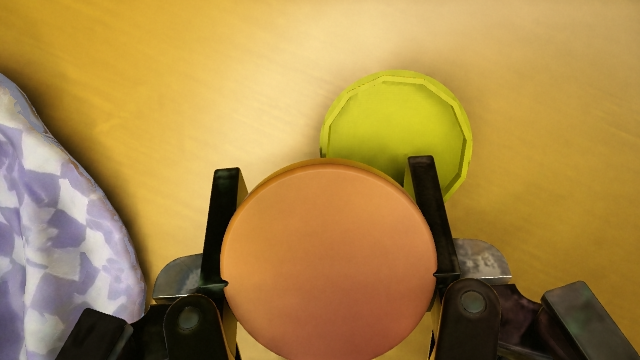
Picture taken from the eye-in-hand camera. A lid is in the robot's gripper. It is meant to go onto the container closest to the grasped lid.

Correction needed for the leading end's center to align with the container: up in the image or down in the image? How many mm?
Up, 21.5 mm
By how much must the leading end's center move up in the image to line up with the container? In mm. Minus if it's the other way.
21.5
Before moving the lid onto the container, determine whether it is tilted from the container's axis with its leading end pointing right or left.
Left
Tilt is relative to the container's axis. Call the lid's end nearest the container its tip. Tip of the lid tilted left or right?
Left
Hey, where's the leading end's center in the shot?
(328, 256)
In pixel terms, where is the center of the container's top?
(394, 151)
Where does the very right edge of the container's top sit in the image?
(471, 152)
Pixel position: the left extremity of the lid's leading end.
(227, 255)
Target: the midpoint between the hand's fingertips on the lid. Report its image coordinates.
(325, 176)
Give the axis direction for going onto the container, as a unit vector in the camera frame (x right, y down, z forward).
[0.13, -0.23, 0.96]
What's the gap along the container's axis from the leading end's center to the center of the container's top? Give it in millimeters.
Can't tell exactly from nearly end-on: roughly 19 to 35 mm. A look from the side would help.
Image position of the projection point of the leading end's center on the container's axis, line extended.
(397, 174)
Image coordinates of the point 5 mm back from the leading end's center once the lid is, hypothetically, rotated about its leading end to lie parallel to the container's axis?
(326, 264)
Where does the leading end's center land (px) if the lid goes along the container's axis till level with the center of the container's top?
(339, 218)
